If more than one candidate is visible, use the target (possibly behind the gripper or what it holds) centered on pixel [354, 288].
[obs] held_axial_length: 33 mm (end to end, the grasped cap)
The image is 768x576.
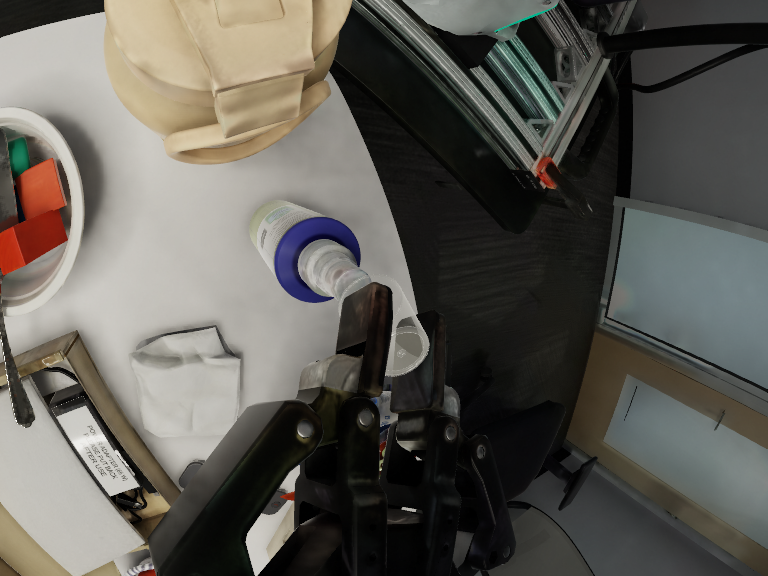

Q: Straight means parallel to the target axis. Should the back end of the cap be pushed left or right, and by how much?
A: Right, 6.2°

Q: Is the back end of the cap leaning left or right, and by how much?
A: Left, 6.2°

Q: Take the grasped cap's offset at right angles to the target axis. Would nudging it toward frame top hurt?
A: No

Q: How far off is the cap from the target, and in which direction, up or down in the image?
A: 1.9 mm down

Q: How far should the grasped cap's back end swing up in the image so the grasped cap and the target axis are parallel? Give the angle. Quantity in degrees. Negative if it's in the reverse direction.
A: 10.5

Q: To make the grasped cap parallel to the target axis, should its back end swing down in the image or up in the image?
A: Up

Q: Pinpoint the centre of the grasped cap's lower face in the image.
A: [371, 303]

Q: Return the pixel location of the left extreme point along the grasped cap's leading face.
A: [338, 307]

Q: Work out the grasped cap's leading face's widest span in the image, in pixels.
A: 68

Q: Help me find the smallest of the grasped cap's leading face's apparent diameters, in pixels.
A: 54

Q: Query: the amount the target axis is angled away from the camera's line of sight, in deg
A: 28.7

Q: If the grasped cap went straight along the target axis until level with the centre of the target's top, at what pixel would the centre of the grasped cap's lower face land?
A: [356, 292]

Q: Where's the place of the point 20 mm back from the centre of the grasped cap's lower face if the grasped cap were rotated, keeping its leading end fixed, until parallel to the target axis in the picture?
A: [394, 322]

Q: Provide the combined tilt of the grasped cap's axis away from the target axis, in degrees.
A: 12.2
